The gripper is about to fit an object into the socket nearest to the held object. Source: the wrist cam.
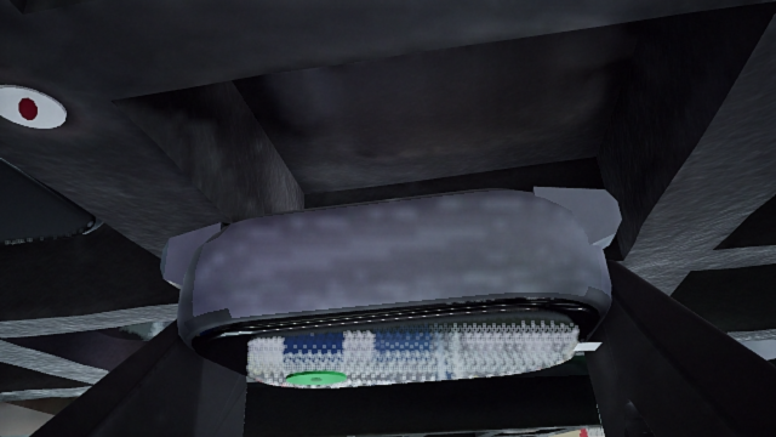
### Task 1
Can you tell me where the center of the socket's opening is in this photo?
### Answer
[447, 204]
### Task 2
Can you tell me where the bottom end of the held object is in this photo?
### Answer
[394, 247]
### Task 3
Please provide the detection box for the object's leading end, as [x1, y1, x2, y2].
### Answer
[193, 165, 566, 298]
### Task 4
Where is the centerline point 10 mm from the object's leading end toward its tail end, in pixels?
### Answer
[399, 324]
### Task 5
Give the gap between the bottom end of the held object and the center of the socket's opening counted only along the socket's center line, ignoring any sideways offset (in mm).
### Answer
6.0 mm
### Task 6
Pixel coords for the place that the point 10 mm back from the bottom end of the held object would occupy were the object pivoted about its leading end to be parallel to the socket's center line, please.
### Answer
[399, 324]
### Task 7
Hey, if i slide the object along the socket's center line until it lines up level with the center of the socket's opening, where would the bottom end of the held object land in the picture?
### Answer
[392, 205]
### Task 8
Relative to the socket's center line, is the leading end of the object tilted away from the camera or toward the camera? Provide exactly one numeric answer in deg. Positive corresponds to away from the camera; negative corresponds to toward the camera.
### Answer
0
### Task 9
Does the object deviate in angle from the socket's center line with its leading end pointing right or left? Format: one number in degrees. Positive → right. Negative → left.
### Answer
0
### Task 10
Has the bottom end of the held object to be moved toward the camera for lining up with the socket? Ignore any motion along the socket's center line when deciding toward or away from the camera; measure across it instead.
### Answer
no
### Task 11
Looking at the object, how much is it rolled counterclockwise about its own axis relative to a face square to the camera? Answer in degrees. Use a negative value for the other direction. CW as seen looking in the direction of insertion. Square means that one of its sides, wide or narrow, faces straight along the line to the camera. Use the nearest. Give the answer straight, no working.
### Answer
+7
